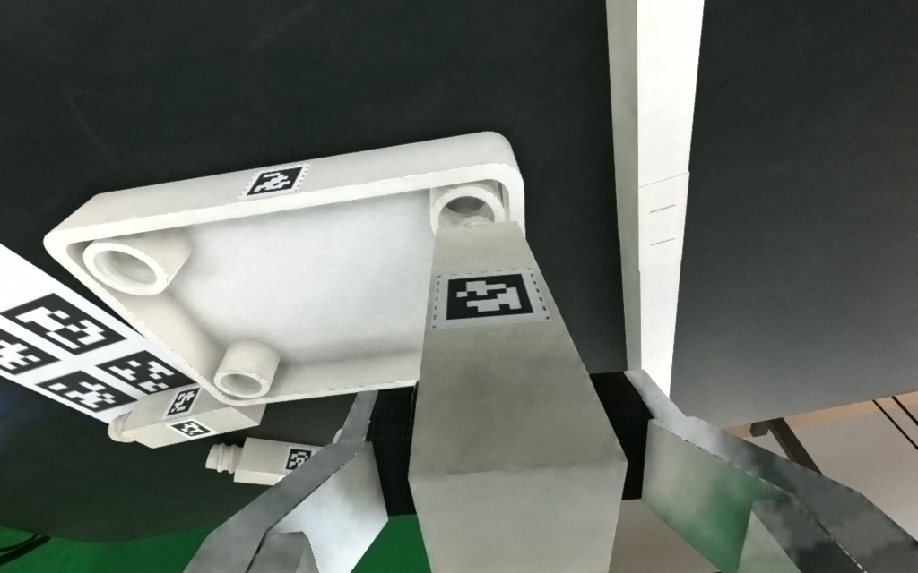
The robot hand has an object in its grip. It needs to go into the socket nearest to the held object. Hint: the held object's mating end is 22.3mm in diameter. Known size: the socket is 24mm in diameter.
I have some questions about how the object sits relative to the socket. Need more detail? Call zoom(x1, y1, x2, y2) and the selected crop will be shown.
zoom(360, 140, 640, 420)
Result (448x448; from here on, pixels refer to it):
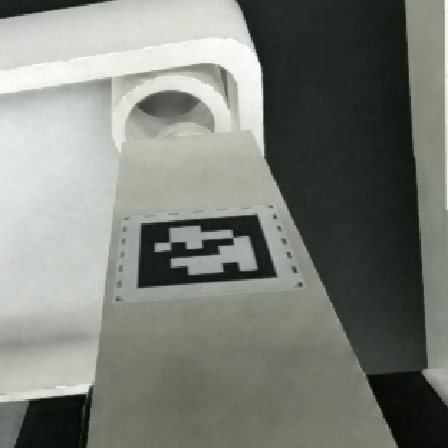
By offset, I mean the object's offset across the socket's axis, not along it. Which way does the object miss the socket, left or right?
right
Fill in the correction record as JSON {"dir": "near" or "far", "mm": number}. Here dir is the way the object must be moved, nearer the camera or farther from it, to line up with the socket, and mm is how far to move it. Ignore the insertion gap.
{"dir": "near", "mm": 7}
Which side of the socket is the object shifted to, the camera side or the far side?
The far side, 7 mm.
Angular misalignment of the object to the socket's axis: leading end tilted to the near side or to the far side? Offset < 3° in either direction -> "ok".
Far side
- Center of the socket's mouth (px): (169, 129)
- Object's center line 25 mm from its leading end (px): (190, 193)
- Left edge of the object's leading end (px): (148, 160)
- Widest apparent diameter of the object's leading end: 73 px
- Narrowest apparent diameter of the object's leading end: 67 px
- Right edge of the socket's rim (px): (214, 123)
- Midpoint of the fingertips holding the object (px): (224, 426)
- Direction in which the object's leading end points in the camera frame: [-0.01, -0.48, 0.88]
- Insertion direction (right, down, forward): [-0.05, -0.69, 0.72]
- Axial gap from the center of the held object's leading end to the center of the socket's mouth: 2 mm
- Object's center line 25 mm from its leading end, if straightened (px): (192, 215)
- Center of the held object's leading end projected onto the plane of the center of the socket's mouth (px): (184, 150)
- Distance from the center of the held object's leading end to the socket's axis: 8 mm
